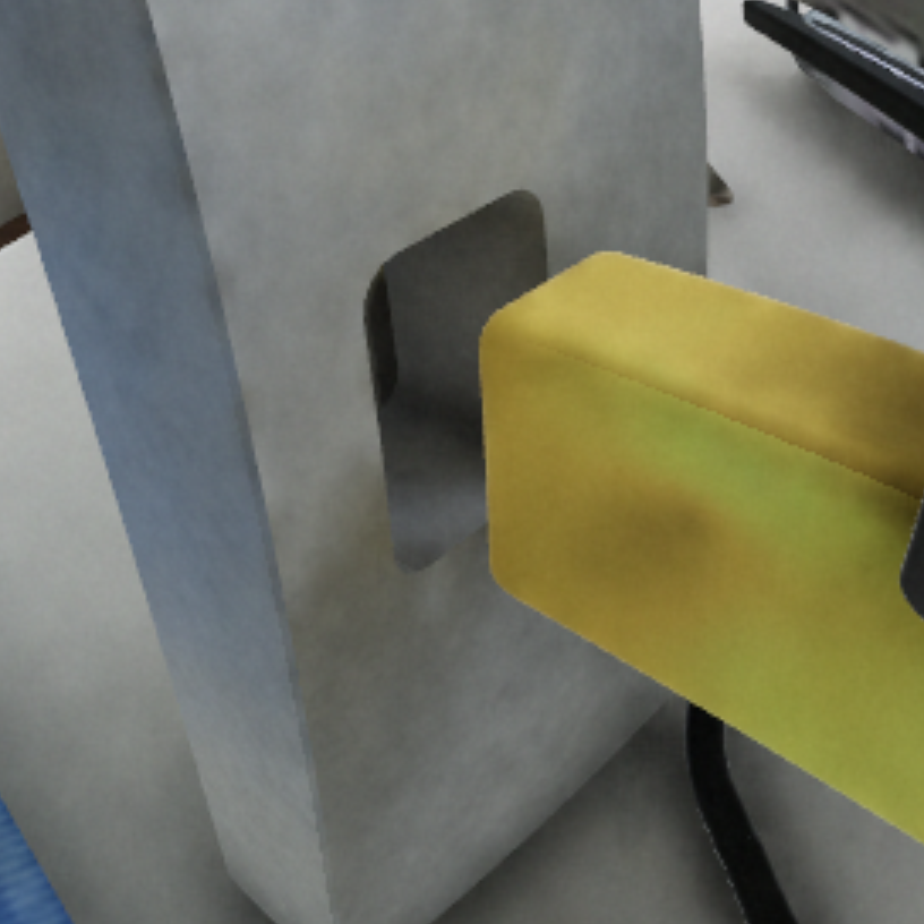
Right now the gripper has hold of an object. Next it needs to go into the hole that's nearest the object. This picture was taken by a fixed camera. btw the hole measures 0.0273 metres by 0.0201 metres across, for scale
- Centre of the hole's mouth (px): x=473, y=386
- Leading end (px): x=539, y=414
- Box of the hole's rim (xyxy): [356, 172, 554, 591]
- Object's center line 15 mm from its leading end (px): x=714, y=491
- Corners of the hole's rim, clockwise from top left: x=356, y=276, x=540, y=172, x=554, y=468, x=397, y=591
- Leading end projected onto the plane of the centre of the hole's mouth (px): x=474, y=386
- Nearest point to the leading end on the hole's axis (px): x=537, y=414
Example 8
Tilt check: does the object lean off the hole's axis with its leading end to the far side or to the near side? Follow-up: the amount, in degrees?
1° to the far side
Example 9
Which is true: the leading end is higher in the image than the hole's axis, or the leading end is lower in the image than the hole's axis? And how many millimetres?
0 mm
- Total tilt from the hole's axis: 1°
